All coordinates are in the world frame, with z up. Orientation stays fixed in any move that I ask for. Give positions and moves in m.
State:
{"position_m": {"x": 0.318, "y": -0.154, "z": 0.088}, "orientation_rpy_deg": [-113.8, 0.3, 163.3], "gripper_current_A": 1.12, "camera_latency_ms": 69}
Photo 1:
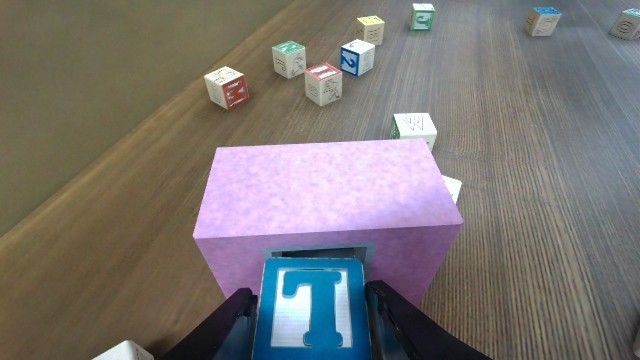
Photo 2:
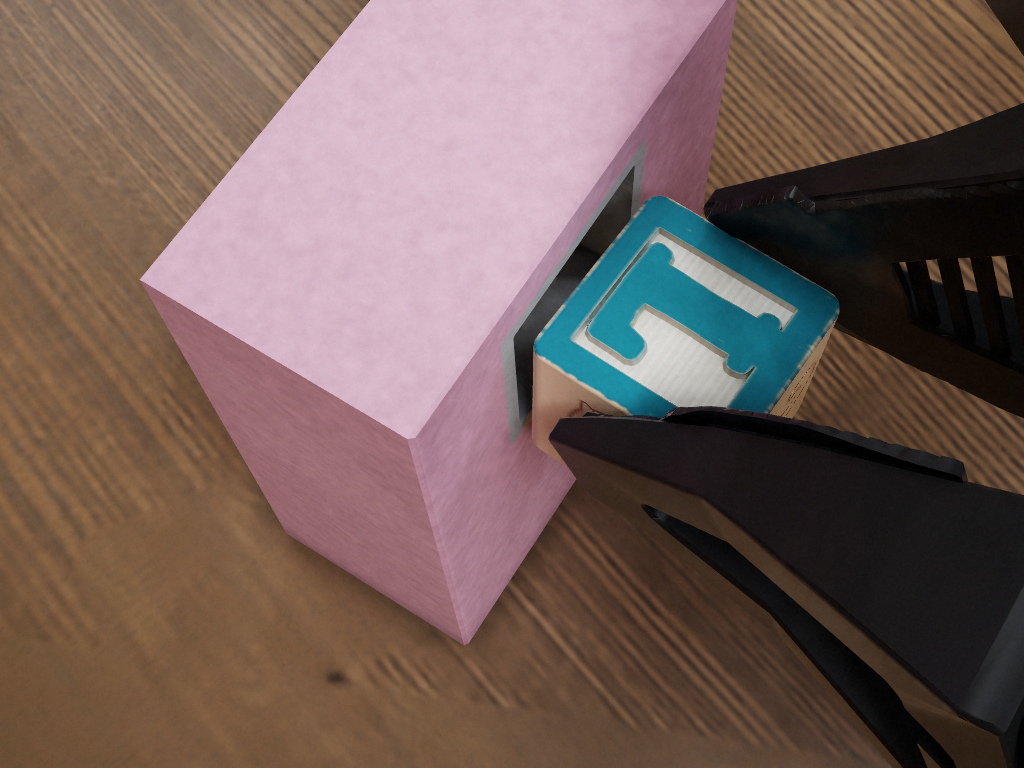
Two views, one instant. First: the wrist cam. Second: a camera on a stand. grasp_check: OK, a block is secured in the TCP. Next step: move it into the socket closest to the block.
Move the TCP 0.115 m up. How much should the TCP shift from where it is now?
{"x": 0.000, "y": 0.000, "z": 0.115}

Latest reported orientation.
[-113.8, 0.3, 163.3]
